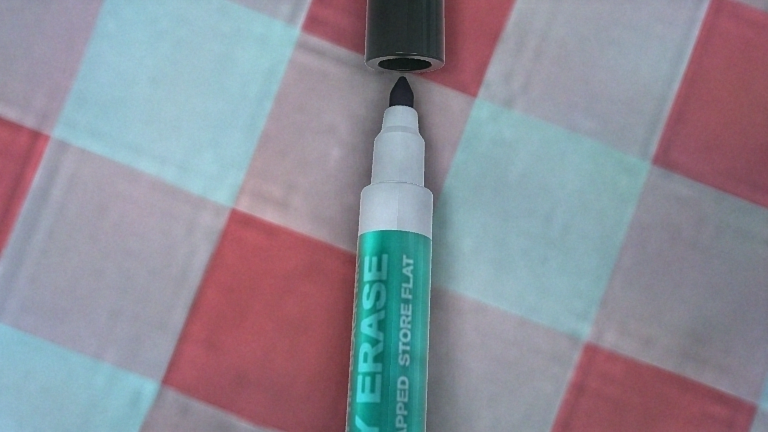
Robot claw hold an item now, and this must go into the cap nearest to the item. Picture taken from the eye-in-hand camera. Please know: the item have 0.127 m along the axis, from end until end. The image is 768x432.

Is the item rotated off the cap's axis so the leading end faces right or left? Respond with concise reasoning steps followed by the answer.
Leading end at (402, 77)
50 mm back along its center line: (391, 308)
If it were straight, that would be at (398, 311)
The difference has a component of 6.9 px left
At about 4.91 px/mm, that's 6.9 / 4.91 = 1.4 mm
Its back end leans asin(1.4 / 50) = 2° that way, so its leading end points right
So: right

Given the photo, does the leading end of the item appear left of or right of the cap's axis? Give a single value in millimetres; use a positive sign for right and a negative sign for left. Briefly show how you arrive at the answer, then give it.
Leading end at (402, 77), cap at (404, 64)
Gap along the axis ≈ 1.1 mm
Pushed straight in, it lands at (402, 72)
Its miss has a component of 1.9 px left
Scale that way ≈ 4.77 px/mm
Offset = 1.9 / 4.77 = 0.4 mm
So: -0.4

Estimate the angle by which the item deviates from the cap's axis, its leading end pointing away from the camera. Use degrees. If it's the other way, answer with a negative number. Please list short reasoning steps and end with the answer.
If it were straight, the item would be seen about 78° from end-on
It's seen about 62° from end-on
Its back end leans 78 - 62 = 16° closer to the camera, so its leading end points farther from the camera
So: +16

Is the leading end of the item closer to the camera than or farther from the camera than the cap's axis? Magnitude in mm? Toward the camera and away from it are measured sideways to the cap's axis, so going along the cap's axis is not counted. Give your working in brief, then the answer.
Leading end at (402, 77), cap at (404, 64)
Gap along the axis ≈ 1.1 mm
Pushed straight in, it lands at (402, 72)
Its miss has a component of 7.6 px farther from the camera
Scale that way ≈ 1.07 px/mm
Offset = 7.6 / 1.07 = 7.1 mm
So: 7.1 mm farther

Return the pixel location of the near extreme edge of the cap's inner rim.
(404, 58)

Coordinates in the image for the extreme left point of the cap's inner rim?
(377, 64)

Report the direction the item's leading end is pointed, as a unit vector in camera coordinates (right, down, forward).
[0.05, -0.95, 0.30]

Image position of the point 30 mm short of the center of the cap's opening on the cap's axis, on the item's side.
(402, 210)
